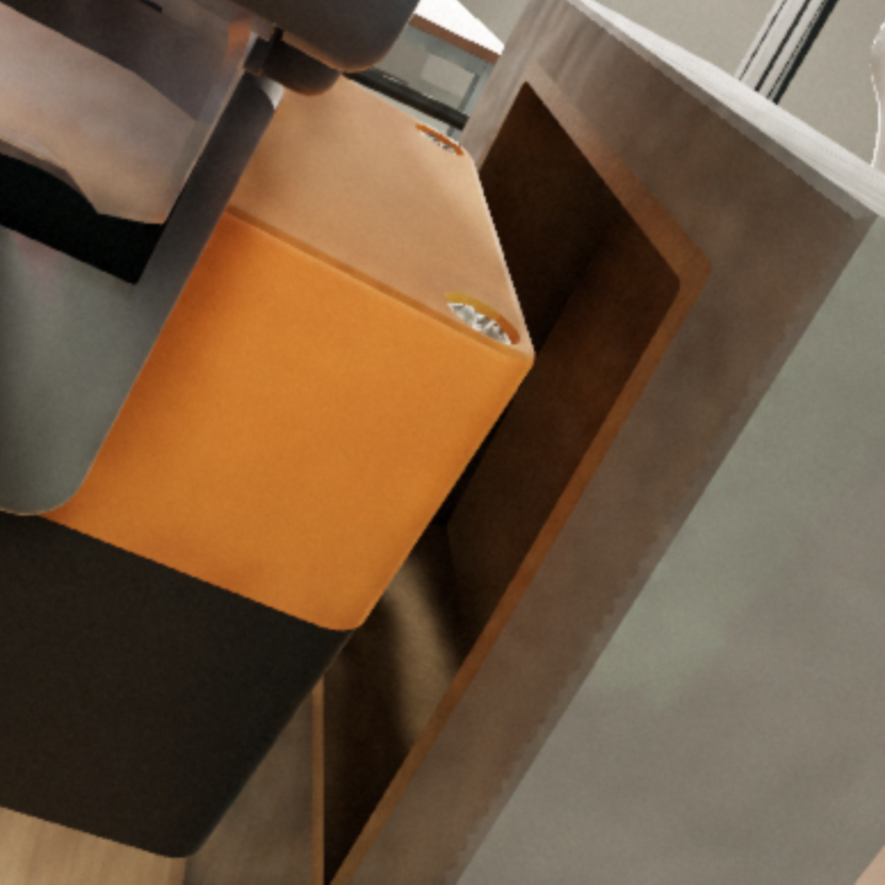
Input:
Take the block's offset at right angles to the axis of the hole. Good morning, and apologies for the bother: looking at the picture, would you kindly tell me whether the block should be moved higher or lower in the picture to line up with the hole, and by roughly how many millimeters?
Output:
Higher, by 7 mm
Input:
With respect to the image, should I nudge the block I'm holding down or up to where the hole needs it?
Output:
up
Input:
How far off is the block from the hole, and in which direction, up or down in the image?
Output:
7 mm down
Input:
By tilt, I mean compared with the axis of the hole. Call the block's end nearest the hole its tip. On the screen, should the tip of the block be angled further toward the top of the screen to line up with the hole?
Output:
Yes
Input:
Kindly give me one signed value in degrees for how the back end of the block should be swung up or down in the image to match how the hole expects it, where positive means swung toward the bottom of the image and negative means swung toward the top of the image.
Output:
+4.9°
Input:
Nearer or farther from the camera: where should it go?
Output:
nearer
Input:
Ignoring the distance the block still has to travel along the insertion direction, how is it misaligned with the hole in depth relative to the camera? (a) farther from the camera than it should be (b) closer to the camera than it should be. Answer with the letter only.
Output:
a
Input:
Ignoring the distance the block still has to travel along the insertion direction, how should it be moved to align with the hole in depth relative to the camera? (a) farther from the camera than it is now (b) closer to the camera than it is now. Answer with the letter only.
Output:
b
